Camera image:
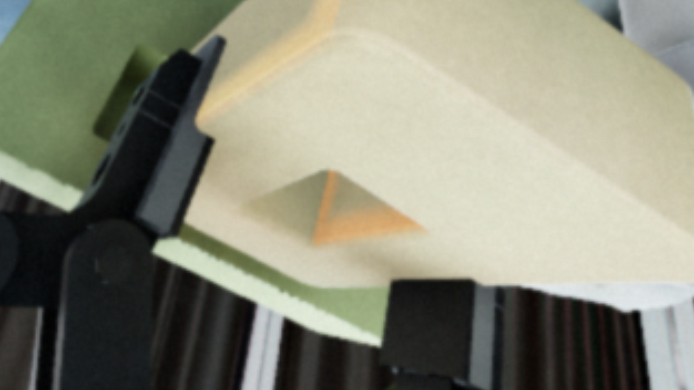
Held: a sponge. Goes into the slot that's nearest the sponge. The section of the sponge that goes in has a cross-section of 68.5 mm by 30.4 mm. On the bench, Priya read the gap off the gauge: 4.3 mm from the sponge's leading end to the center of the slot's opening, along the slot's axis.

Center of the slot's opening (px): x=216, y=139
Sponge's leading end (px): x=230, y=186
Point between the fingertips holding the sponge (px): x=334, y=139
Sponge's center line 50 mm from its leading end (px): x=338, y=153
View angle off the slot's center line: 25 deg
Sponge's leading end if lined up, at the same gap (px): x=222, y=136
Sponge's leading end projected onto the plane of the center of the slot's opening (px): x=224, y=188
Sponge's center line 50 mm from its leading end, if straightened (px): x=328, y=162
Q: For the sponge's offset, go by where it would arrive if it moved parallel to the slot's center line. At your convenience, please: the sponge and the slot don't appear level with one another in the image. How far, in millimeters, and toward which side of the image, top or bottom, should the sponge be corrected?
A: Toward the top, 14.2 mm
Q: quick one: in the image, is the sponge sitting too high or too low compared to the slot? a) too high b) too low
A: b
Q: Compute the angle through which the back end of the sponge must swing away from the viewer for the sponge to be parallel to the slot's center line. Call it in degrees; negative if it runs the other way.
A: -4
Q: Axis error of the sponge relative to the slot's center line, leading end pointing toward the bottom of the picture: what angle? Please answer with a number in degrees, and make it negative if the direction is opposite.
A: 1
